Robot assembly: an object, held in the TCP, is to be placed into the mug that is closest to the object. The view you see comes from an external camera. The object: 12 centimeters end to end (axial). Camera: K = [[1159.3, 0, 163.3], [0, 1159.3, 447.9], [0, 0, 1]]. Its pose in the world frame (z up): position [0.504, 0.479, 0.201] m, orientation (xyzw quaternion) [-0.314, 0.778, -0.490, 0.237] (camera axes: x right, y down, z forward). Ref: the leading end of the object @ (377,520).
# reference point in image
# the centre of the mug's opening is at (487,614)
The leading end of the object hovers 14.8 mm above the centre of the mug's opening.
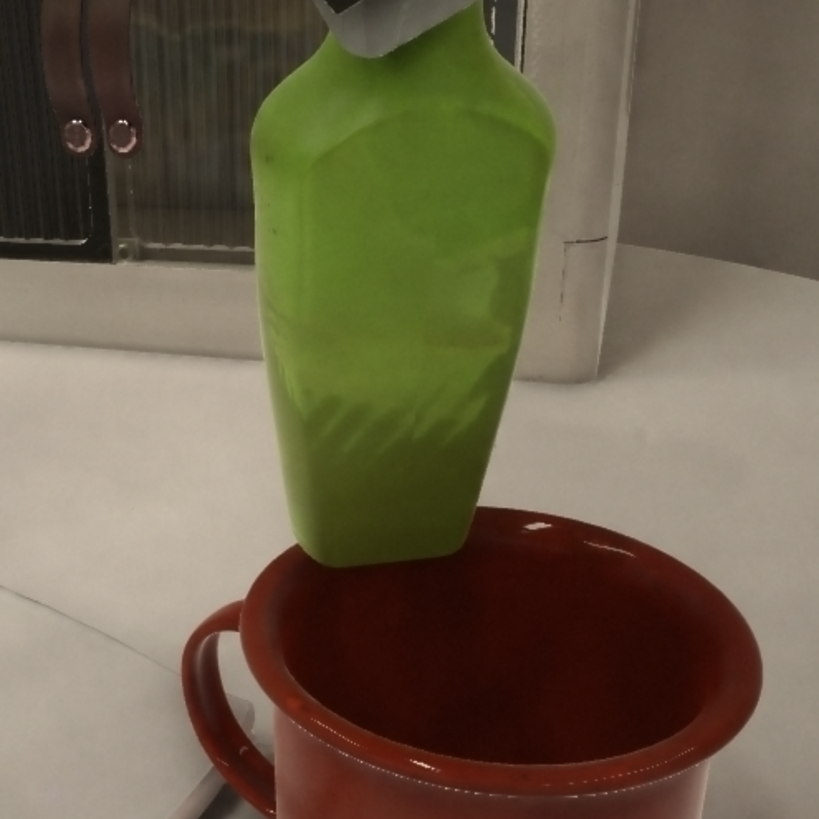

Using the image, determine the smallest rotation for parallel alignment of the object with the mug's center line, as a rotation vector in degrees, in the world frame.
[11, 11, 0]
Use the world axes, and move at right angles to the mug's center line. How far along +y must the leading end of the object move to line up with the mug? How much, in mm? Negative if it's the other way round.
-5.6
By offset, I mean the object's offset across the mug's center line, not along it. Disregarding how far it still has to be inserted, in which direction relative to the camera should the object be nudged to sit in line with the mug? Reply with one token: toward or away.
toward
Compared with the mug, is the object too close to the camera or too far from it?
Too far
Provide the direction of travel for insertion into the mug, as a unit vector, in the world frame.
[0.00, 0.00, -1.00]
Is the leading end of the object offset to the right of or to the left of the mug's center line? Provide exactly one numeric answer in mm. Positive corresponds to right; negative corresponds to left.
-20.6
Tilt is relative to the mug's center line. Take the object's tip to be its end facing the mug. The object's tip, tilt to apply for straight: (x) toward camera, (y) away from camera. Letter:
x
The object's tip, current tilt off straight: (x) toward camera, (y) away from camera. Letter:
y
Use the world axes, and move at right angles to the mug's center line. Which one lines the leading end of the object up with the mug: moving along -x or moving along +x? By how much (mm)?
21.0 mm -x
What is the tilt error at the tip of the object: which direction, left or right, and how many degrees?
Left, 3°
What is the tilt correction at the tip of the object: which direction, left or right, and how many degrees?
Right, 3°
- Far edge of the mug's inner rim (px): (483,511)
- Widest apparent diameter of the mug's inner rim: 475 px
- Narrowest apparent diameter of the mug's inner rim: 246 px
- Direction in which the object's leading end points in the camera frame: [0.07, 0.77, 0.64]
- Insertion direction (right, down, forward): [0.06, 0.91, 0.41]
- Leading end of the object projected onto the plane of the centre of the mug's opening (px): (376,588)
